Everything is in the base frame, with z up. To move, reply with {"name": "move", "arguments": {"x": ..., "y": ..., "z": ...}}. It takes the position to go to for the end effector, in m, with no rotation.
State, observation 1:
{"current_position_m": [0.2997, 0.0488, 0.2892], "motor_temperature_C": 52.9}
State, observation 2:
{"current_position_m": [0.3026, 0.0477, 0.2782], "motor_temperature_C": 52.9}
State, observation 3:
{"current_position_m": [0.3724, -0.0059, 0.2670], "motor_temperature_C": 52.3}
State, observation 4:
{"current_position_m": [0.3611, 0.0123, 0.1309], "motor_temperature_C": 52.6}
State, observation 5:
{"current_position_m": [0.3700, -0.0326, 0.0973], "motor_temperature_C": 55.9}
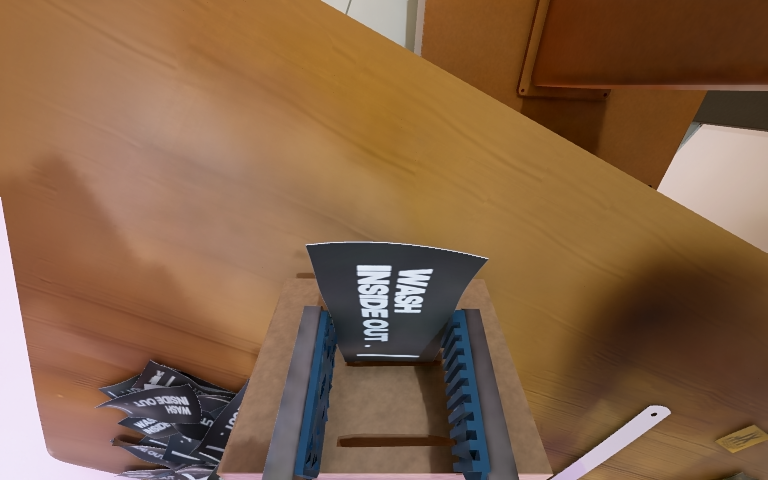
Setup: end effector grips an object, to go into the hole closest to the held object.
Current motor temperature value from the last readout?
55.9 C
